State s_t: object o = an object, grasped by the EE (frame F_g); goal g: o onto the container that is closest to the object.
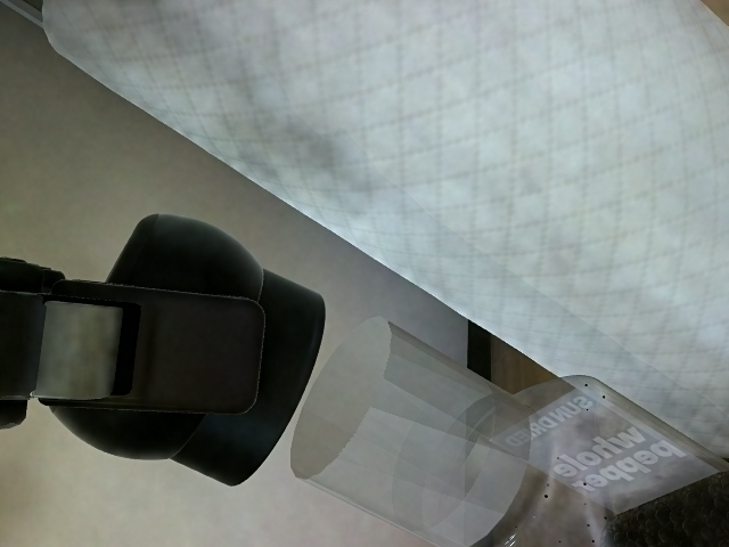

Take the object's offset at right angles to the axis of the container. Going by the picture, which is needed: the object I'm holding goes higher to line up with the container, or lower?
higher
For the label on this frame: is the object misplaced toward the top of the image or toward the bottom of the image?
Bottom
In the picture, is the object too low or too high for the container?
It's too low in the picture.
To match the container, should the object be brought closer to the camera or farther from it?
Closer
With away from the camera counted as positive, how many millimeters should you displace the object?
-3.0 mm
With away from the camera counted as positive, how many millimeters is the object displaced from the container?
3.0 mm
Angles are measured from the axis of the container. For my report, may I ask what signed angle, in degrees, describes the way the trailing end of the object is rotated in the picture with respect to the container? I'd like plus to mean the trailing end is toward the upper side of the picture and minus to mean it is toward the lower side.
-3.4°
